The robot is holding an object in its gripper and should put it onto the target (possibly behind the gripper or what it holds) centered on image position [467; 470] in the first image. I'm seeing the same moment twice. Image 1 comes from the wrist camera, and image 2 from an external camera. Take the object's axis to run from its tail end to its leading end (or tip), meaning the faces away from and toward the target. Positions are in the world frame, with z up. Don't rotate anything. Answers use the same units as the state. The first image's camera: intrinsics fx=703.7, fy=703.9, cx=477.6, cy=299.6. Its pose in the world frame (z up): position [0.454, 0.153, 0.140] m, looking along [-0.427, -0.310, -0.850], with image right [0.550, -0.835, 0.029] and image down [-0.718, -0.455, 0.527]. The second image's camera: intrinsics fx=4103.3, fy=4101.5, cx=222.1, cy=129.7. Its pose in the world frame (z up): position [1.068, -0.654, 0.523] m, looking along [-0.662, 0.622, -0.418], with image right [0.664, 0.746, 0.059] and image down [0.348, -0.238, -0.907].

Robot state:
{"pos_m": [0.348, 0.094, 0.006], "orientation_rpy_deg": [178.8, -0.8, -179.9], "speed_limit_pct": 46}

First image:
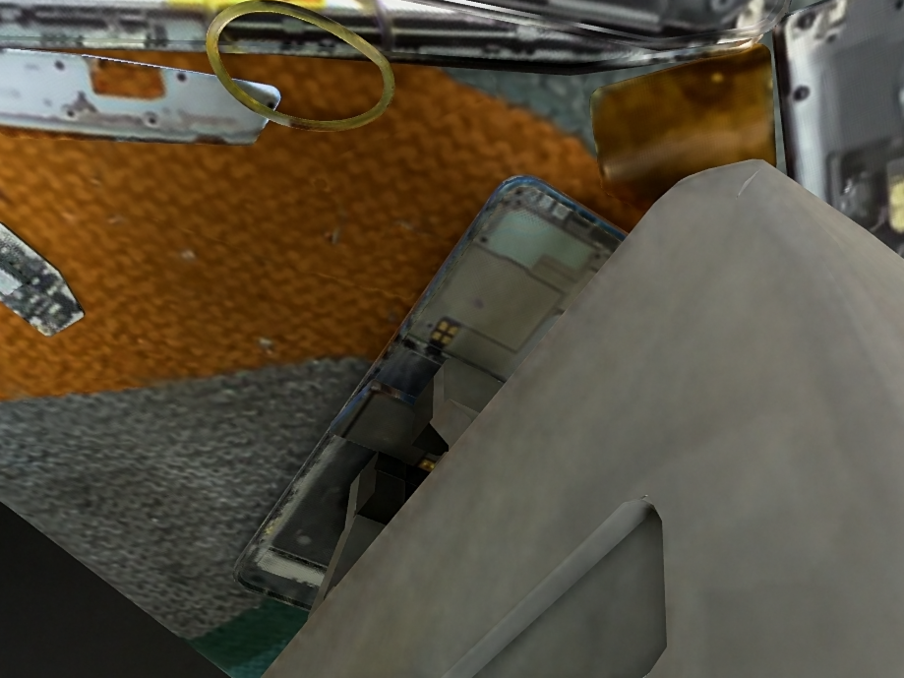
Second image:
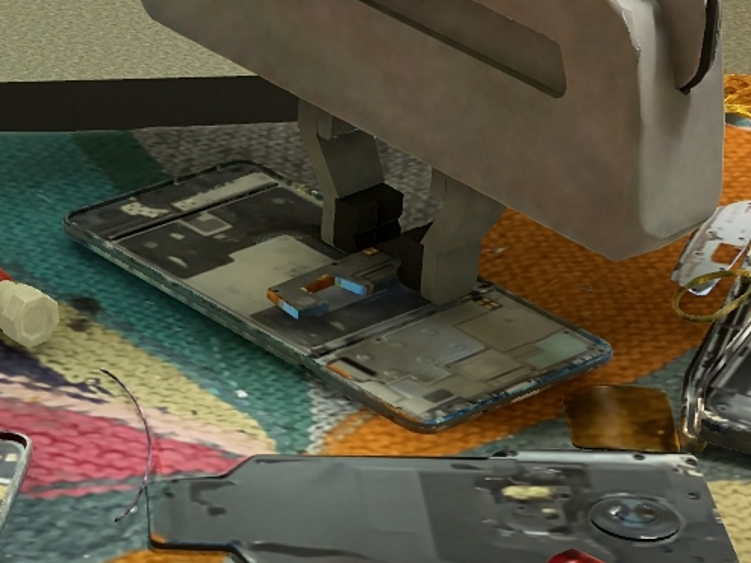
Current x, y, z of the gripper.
[0.348, 0.094, 0.006]
